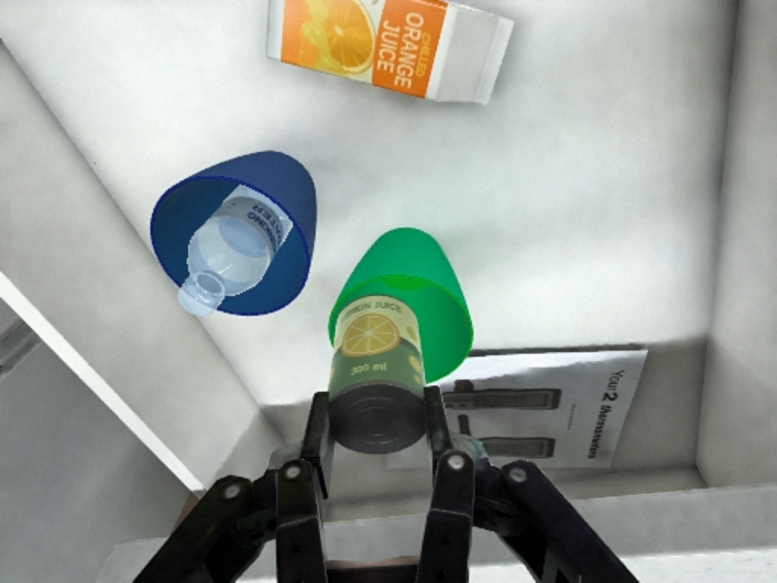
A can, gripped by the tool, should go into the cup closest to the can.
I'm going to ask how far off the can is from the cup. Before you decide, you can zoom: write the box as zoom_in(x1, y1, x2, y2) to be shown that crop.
zoom_in(140, 130, 480, 470)
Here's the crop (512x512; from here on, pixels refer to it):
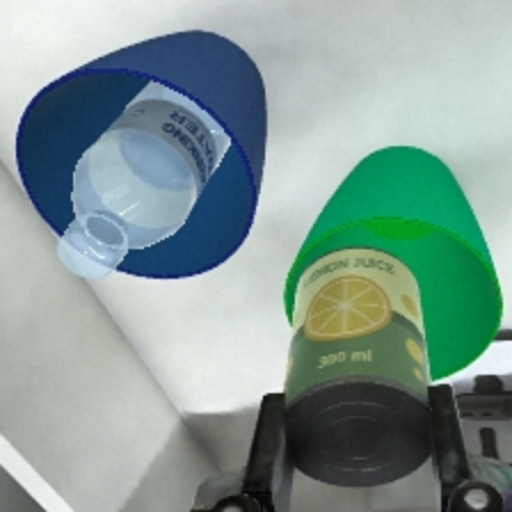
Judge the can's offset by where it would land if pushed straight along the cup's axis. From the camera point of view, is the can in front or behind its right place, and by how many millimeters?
In front, 8 mm
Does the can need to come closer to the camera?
No.
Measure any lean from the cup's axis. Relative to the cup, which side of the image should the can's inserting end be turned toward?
Right
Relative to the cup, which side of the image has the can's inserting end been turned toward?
Left
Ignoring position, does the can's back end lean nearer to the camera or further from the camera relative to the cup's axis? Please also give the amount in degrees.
nearer, 1.6°
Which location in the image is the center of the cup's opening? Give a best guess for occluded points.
(392, 310)
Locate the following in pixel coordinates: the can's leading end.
(357, 294)
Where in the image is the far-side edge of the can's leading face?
(353, 340)
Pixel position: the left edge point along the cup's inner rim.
(287, 296)
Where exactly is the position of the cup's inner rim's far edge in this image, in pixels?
(381, 382)
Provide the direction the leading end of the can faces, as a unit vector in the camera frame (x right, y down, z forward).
[-0.02, -0.56, 0.83]
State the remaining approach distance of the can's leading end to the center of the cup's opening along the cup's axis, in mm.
3 mm
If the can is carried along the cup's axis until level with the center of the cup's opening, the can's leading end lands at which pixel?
(358, 289)
